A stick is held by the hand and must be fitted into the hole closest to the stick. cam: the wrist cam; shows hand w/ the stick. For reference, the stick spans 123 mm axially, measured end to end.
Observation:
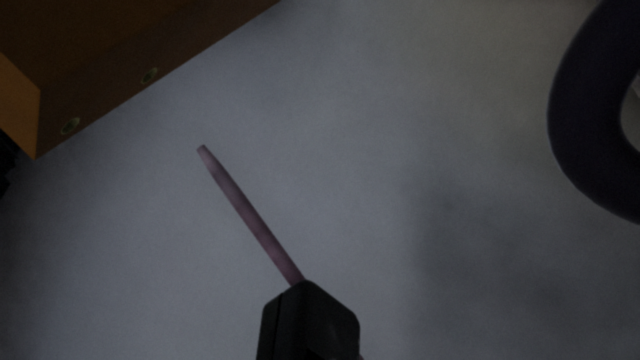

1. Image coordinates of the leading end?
(200, 147)
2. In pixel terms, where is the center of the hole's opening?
(149, 75)
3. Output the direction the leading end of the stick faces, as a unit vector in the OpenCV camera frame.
[-0.59, -0.81, 0.04]
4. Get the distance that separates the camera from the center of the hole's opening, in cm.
17.4 cm
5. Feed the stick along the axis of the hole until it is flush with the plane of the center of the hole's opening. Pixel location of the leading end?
(141, 90)
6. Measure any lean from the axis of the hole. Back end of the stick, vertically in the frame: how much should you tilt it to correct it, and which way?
10°, up
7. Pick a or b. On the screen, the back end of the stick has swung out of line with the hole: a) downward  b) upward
a
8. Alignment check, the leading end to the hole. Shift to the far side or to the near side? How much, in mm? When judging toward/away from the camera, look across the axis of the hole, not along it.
4 mm to the near side
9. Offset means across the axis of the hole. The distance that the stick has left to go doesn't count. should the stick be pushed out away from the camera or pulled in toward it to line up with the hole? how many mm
pulled in toward the camera, 4 mm
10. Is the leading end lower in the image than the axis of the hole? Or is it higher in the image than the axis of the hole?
lower
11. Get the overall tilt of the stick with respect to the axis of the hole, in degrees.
10
